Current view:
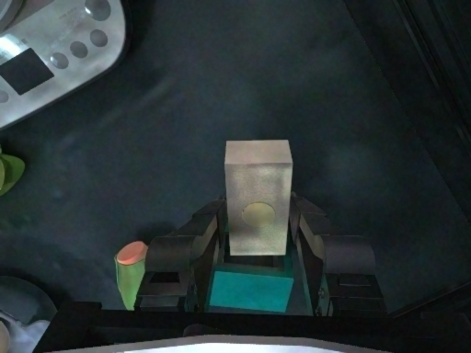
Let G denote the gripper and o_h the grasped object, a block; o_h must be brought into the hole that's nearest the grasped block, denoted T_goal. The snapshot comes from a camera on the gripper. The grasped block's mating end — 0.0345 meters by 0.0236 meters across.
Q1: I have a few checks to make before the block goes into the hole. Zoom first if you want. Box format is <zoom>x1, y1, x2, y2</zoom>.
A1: <zoom>180, 100, 380, 300</zoom>
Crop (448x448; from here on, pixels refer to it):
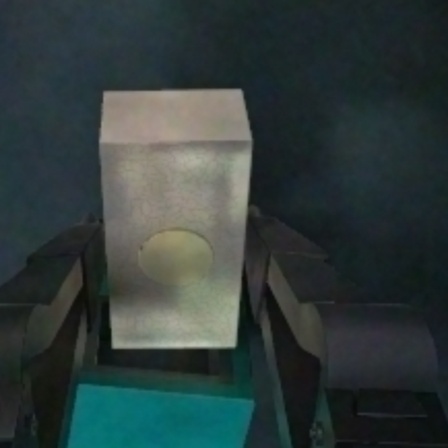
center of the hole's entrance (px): (158, 337)
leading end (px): (172, 316)
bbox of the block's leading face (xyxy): [112, 287, 236, 348]
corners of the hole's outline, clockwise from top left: (101, 301), (216, 312), (219, 376), (95, 364)
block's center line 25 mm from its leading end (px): (173, 253)
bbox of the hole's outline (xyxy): [95, 301, 219, 376]
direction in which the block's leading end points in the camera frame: [0.03, 0.80, 0.60]
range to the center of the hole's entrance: 23.0 cm
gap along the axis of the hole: 7.2 mm
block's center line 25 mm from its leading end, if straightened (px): (183, 253)
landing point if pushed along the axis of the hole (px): (170, 333)
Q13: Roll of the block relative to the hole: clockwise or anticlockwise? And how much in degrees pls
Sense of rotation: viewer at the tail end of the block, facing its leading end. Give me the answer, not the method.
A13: 2° anticlockwise
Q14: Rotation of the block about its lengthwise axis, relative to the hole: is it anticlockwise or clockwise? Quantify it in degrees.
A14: 2° anticlockwise
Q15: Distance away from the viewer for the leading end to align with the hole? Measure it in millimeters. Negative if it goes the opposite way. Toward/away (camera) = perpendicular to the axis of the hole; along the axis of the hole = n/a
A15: -2.3
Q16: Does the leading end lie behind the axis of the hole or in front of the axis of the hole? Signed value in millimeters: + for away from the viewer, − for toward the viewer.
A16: 2.3
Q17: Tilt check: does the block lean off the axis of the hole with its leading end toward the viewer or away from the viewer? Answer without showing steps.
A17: away
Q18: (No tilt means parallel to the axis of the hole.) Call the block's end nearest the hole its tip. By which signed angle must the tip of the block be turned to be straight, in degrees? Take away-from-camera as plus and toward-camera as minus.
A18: -2°
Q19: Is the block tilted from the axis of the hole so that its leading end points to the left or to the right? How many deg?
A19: 6° right
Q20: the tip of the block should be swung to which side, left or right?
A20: left
